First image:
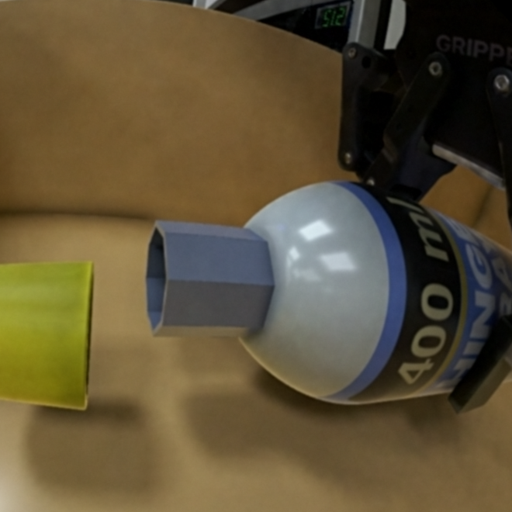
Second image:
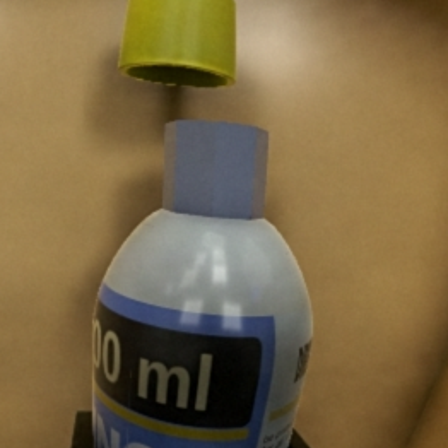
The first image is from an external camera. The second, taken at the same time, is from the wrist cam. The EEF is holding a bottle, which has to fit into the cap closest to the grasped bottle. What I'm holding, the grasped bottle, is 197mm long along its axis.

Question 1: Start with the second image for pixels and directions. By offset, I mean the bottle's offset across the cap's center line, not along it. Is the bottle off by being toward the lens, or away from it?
Toward the lens, 7.8 mm.
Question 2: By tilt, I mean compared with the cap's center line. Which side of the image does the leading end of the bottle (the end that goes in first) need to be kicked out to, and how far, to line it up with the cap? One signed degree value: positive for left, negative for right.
-3.5°
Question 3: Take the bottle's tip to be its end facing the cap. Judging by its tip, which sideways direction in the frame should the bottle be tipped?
Right
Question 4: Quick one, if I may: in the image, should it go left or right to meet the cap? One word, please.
left
